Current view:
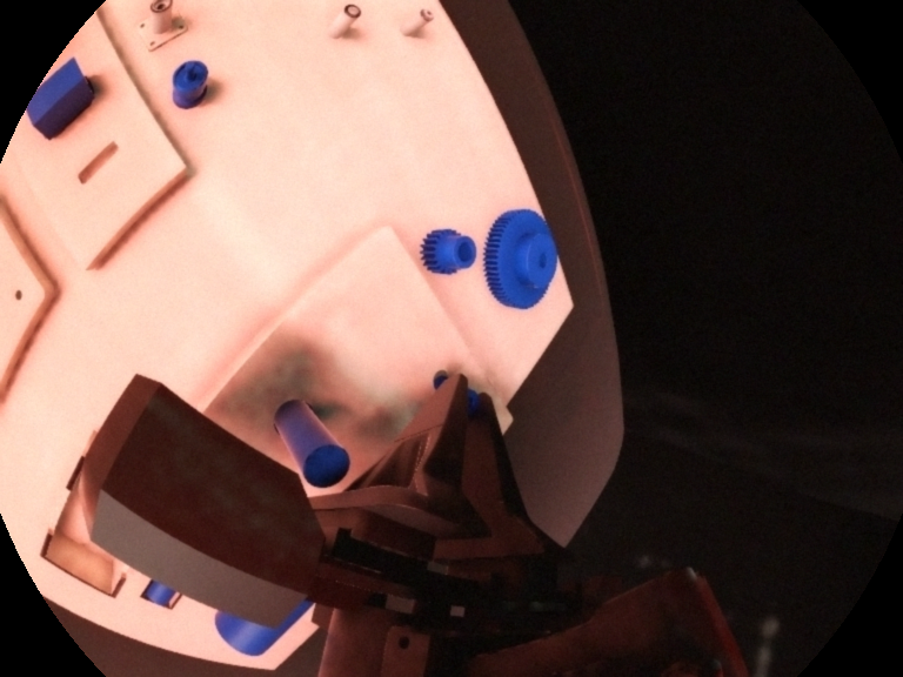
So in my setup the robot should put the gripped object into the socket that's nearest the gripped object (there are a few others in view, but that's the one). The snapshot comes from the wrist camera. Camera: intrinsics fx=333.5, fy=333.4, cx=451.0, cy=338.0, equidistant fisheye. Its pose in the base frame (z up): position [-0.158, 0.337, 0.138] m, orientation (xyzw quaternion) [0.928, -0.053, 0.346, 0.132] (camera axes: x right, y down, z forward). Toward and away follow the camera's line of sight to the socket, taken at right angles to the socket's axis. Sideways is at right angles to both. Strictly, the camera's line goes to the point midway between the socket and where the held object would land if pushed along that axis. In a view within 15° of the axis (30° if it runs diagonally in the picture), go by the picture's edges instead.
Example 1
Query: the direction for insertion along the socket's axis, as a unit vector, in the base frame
[0.00, 0.00, -1.00]

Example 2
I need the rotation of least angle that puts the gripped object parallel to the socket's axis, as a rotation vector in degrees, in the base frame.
[4, 17, 0]

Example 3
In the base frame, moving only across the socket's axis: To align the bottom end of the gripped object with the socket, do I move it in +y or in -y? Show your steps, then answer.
Move down in the image ≈ -1.9 mm, along [-0.57, -0.82, 0.00]
Move away from the camera ≈ 0.2 mm, along [0.82, -0.57, 0.00]
y: -1.9 × -0.82 + 0.2 × -0.57 = 1.4 mm
Answer: +y
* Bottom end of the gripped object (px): [441, 383]
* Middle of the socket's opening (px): [440, 378]
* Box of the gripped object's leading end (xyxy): [433, 375, 448, 390]
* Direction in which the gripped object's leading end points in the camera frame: [-0.40, -0.19, 0.90]
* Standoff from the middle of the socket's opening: 1.8 mm
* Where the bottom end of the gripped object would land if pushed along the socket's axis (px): [438, 381]
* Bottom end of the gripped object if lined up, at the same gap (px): [442, 379]
